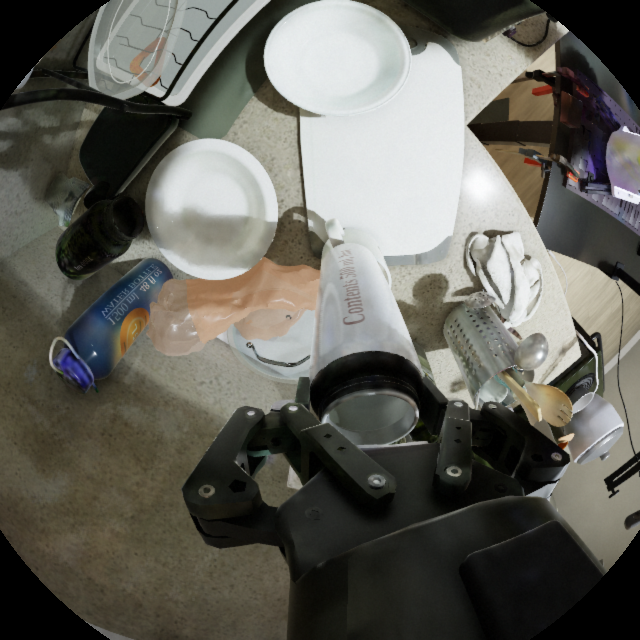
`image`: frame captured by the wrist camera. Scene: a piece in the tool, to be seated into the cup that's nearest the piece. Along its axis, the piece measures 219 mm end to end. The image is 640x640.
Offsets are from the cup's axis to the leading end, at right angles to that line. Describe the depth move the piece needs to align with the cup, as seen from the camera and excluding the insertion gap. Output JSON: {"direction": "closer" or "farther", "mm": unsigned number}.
{"direction": "farther", "mm": 24.6}
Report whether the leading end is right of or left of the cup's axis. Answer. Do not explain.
left
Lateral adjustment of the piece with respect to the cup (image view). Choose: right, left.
Right
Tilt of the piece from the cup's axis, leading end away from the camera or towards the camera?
away
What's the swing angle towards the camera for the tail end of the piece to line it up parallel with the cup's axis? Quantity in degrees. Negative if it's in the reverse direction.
-3.7
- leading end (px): [349, 270]
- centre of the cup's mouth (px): [355, 285]
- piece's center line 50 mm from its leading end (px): [352, 287]
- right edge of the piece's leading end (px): [377, 266]
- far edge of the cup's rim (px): [359, 312]
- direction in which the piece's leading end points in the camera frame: [0.04, -0.54, 0.84]
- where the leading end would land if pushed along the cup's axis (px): [349, 268]
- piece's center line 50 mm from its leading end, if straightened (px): [351, 290]
